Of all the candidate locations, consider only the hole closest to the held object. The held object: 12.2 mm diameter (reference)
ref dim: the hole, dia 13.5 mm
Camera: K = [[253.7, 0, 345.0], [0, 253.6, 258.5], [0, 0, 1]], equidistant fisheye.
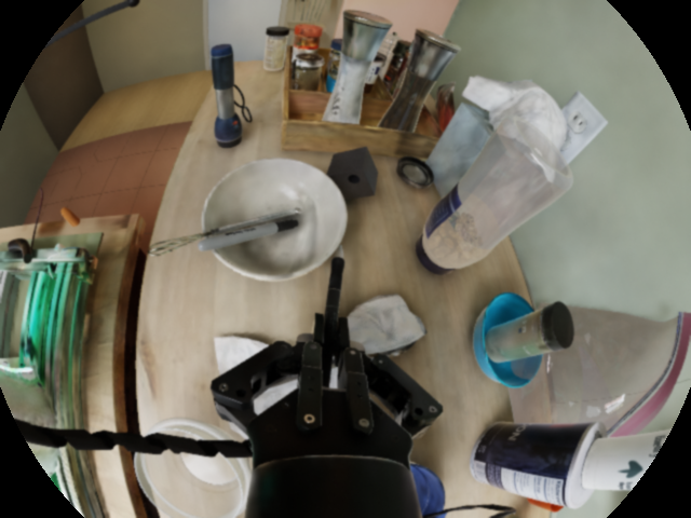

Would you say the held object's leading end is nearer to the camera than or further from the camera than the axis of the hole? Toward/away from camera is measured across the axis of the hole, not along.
Nearer
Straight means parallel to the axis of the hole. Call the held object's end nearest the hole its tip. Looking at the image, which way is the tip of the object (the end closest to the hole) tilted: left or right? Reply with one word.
left
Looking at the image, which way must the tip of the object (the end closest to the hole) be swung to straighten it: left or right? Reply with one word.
right
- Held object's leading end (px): (340, 245)
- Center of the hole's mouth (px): (353, 179)
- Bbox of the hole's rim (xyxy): [348, 174, 359, 183]
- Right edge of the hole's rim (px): (359, 180)
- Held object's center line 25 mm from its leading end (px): (337, 269)
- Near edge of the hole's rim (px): (354, 175)
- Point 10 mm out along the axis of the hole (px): (352, 185)
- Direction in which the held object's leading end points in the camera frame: [0.11, -0.87, 0.47]
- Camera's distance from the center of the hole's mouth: 29.5 cm
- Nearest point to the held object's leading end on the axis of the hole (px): (338, 247)
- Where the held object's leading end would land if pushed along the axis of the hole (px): (355, 176)
